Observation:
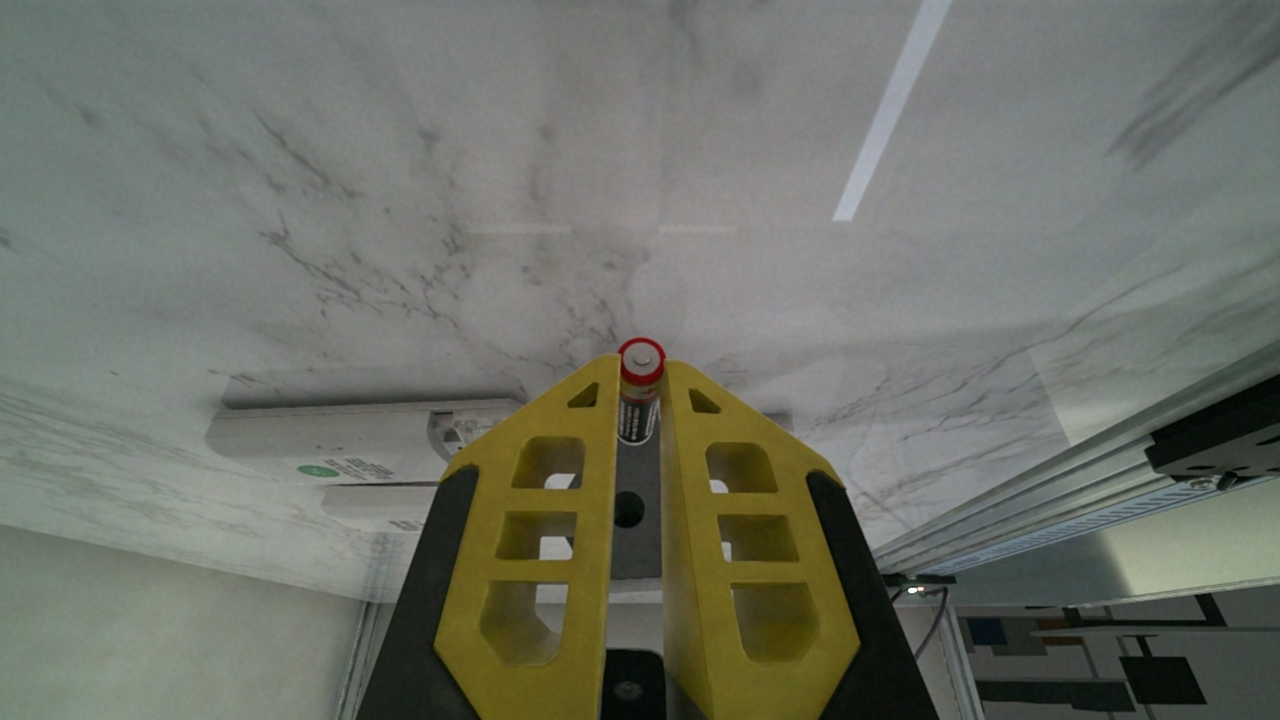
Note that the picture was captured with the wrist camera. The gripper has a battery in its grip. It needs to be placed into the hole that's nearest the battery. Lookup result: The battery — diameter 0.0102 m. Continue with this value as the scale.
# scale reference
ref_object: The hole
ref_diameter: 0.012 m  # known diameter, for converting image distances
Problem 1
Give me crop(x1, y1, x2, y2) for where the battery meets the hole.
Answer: crop(500, 330, 730, 560)
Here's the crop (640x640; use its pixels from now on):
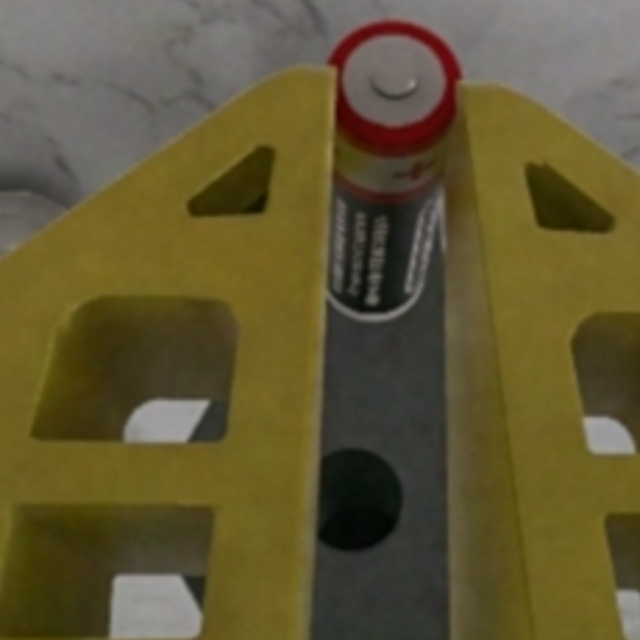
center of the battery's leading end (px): [371, 274]
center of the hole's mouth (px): [351, 498]
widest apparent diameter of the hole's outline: 105 px
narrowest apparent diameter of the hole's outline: 102 px
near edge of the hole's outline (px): [356, 551]
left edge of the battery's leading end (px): [320, 278]
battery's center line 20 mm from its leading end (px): [380, 199]
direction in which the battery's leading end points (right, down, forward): [-0.05, 0.44, 0.90]
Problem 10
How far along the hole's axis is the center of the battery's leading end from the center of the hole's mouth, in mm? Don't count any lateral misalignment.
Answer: Hard to tell when looking along the axis: probably 29 to 47 mm. A side view would help.
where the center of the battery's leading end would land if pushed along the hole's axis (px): [379, 393]
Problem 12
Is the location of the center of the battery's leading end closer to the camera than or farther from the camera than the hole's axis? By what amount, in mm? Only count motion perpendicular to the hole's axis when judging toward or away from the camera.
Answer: 12 mm farther
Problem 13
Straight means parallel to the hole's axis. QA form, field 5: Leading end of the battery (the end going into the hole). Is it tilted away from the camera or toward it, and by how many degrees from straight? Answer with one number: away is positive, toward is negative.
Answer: 5°
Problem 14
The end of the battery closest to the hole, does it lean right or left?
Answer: It leans left.
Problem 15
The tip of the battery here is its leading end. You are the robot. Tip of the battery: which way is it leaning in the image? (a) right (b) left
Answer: b
